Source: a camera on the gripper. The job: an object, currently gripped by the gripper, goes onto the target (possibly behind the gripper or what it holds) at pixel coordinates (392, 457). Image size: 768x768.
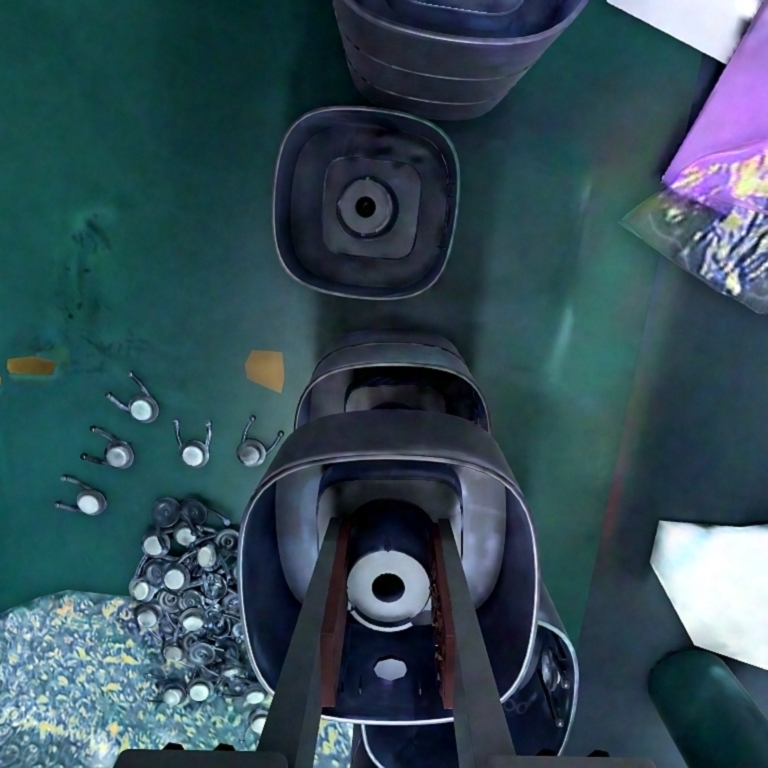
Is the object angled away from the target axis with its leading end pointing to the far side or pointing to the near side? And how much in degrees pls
Far side, 1°
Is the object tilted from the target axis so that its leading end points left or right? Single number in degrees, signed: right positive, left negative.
1
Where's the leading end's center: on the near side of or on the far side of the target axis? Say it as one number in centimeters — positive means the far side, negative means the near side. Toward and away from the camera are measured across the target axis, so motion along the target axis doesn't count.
0.43
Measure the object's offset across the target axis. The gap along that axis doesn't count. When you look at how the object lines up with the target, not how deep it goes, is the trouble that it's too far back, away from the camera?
Yes
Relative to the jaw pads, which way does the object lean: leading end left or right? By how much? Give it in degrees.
0°
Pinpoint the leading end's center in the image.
(390, 523)
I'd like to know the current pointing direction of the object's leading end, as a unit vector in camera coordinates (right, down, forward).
[0.03, -0.25, 0.97]
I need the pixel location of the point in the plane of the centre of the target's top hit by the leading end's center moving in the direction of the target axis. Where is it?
(389, 467)
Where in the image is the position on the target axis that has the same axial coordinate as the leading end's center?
(394, 511)
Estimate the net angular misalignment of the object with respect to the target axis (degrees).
1°
